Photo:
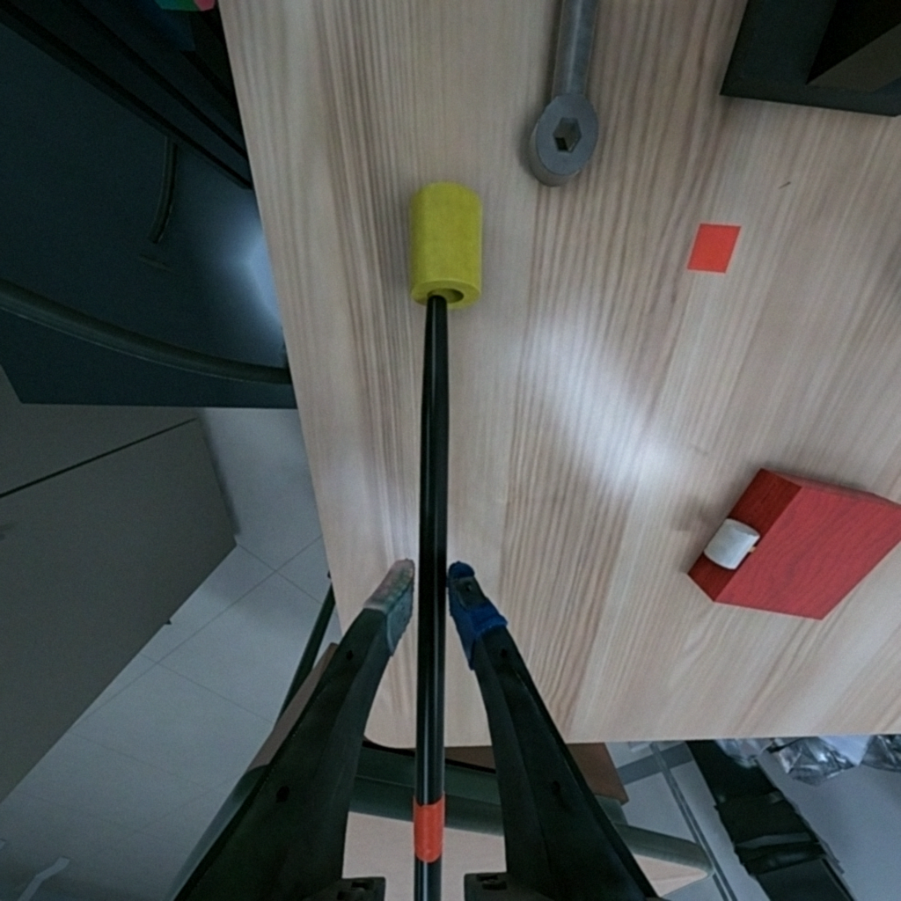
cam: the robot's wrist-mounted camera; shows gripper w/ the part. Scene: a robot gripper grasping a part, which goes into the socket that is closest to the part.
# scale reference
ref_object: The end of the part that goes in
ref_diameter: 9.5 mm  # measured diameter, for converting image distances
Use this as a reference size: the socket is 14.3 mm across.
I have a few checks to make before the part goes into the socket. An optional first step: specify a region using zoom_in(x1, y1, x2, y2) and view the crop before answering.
zoom_in(350, 250, 470, 370)
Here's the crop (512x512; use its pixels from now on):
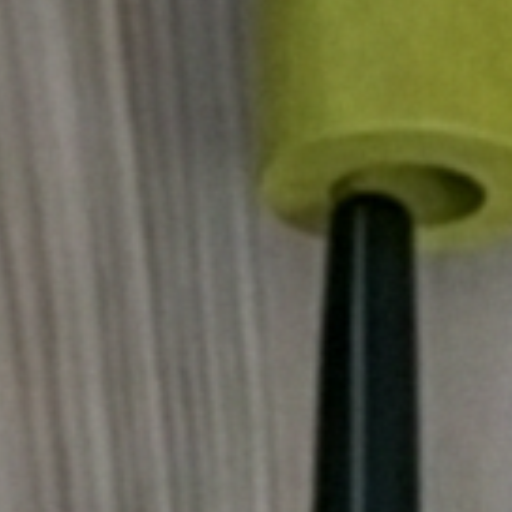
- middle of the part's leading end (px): (371, 199)
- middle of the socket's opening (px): (407, 197)
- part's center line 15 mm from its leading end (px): (368, 367)
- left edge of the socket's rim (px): (327, 195)
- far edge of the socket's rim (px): (406, 228)
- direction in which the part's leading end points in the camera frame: [0.02, -1.00, -0.03]
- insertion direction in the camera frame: [0.01, -1.00, -0.09]

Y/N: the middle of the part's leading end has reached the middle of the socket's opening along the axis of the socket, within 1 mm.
yes
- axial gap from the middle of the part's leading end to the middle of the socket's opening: 0.0003 m
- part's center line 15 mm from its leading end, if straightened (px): (371, 370)
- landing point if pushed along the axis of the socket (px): (371, 196)

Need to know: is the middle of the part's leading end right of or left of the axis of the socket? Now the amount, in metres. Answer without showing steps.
0.0032 m left

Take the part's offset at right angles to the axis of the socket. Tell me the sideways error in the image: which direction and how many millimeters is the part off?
Left, 3.2 mm

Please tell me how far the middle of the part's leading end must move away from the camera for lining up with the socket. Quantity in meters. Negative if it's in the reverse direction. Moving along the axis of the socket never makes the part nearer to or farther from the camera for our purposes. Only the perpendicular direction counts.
0.0001

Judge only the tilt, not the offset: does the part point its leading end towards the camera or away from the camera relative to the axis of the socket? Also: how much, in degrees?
3 degrees away

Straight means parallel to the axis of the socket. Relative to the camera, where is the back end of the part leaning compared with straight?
Toward the camera
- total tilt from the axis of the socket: 3 degrees
